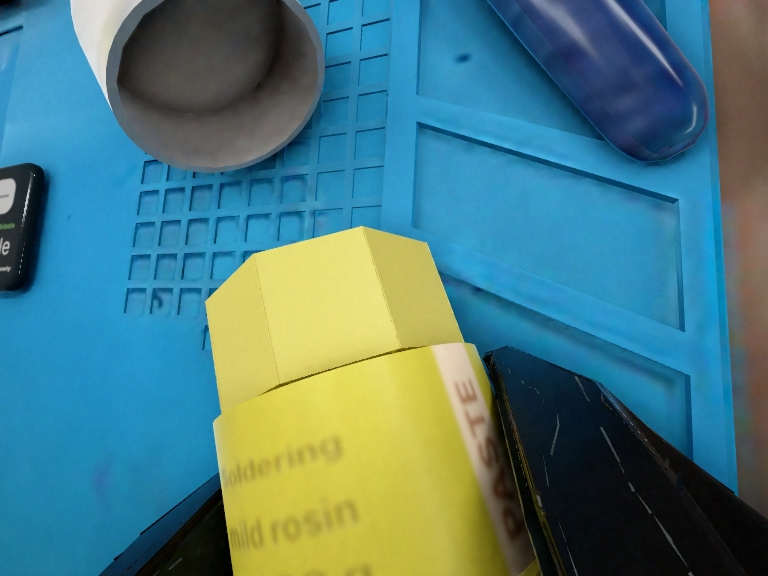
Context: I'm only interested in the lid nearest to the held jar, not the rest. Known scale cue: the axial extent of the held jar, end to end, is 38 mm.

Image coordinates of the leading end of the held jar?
(325, 287)
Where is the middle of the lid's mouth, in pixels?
(230, 92)
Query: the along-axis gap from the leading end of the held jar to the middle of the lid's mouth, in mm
37.1 mm
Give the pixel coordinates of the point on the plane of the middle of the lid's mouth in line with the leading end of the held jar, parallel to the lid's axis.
(218, 108)
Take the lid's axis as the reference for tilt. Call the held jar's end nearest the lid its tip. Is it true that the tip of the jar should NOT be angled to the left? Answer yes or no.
no
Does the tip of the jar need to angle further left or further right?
Further left
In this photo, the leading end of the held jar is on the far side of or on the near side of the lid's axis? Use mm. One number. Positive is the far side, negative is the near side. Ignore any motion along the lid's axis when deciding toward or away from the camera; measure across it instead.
1.5
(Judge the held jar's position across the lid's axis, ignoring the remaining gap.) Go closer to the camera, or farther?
Closer.
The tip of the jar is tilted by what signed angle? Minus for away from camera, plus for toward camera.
-2°
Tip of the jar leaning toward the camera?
No
